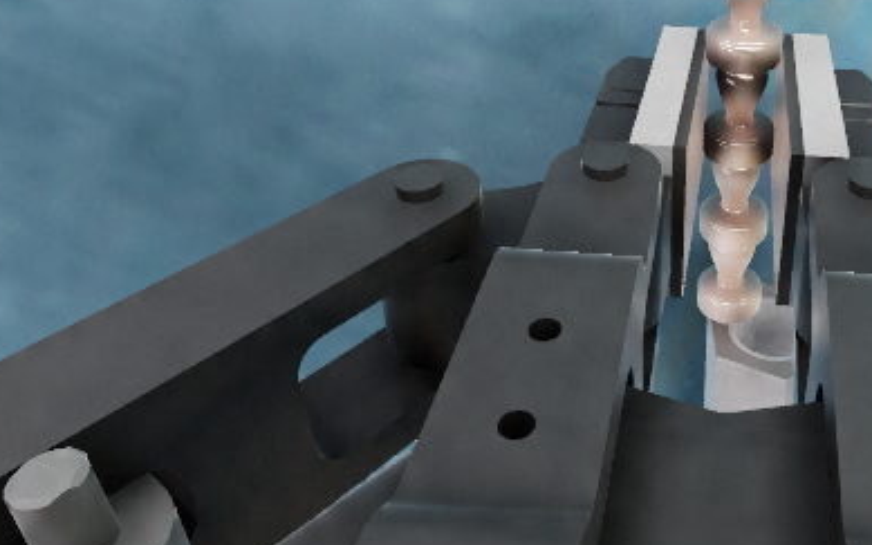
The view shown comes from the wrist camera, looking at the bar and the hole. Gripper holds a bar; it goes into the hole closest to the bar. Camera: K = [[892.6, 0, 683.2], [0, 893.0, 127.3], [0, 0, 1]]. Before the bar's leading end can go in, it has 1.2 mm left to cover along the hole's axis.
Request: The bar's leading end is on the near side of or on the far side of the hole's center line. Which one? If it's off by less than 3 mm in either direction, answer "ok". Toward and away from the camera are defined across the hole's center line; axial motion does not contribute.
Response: Far side

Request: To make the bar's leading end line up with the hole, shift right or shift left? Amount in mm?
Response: Right, 7.9 mm

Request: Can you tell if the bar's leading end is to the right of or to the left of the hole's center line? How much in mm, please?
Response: Left, 7.9 mm

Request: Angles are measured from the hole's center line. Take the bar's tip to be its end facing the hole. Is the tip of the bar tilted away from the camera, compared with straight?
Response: Yes

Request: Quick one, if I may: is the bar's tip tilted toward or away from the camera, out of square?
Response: Away
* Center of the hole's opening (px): (773, 327)
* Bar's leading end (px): (728, 302)
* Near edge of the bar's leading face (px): (726, 325)
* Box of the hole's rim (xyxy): [733, 300, 813, 357]
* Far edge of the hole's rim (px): (774, 301)
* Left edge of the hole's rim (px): (733, 324)
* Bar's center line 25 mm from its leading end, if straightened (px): (735, 182)
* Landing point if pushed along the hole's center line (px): (728, 307)
